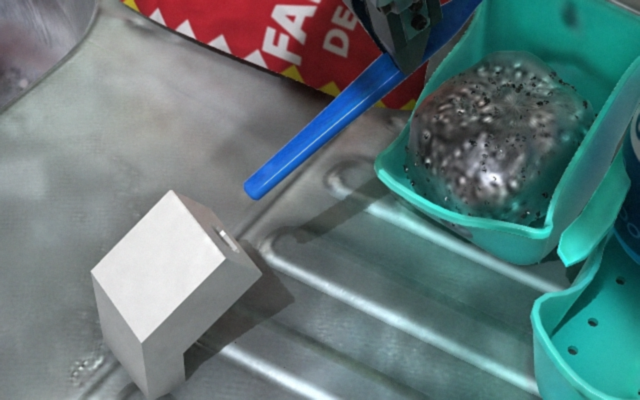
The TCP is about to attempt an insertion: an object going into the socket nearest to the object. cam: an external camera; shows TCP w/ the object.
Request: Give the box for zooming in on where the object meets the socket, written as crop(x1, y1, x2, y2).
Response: crop(130, 90, 320, 280)
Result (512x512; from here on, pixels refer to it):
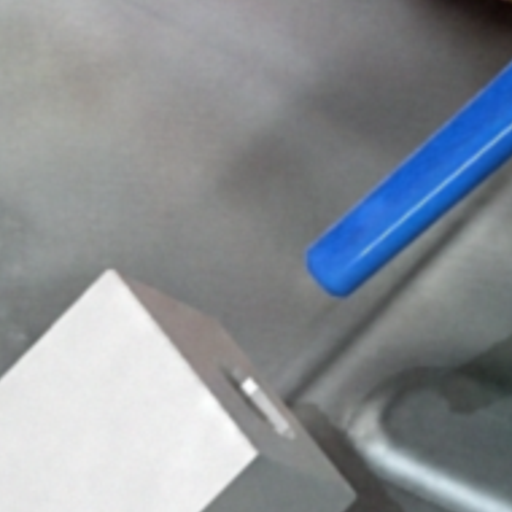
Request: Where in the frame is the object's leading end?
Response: (318, 282)
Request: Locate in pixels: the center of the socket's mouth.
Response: (254, 397)
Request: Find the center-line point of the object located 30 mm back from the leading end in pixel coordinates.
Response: (482, 135)
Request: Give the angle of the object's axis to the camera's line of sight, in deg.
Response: 86°
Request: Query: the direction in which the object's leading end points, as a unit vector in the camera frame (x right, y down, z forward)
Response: [-0.75, 0.66, 0.03]
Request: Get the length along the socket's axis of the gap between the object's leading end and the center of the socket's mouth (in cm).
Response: 1.72 cm
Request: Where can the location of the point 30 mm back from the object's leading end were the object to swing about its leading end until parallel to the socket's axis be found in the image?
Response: (472, 126)
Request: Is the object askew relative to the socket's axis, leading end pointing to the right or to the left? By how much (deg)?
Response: left, 3°
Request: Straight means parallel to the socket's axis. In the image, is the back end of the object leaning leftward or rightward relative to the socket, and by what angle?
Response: Rightward, 3°
